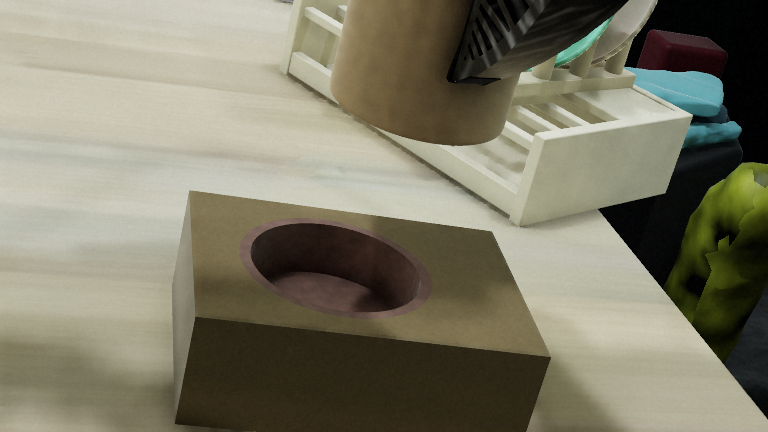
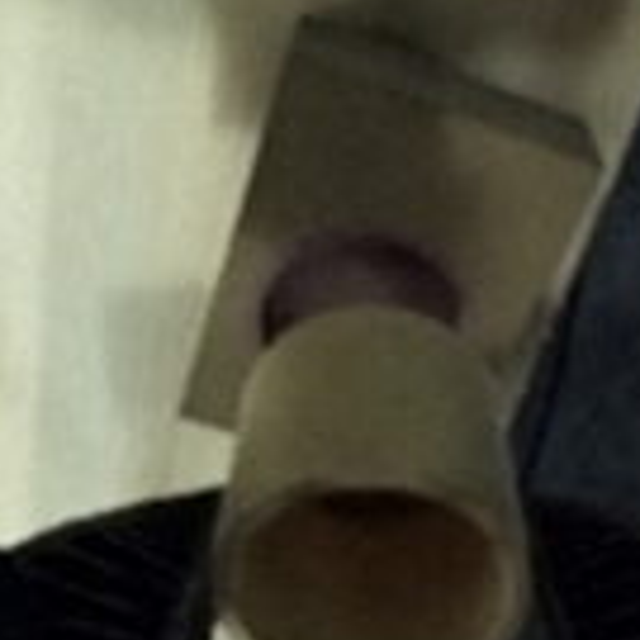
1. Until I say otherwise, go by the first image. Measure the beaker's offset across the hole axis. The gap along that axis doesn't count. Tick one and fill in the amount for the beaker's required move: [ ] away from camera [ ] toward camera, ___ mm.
Toward camera, 3 mm
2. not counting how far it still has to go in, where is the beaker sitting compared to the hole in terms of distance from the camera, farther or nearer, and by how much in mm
farther, 3 mm
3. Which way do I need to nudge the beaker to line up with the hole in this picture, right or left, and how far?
Left, 13 mm
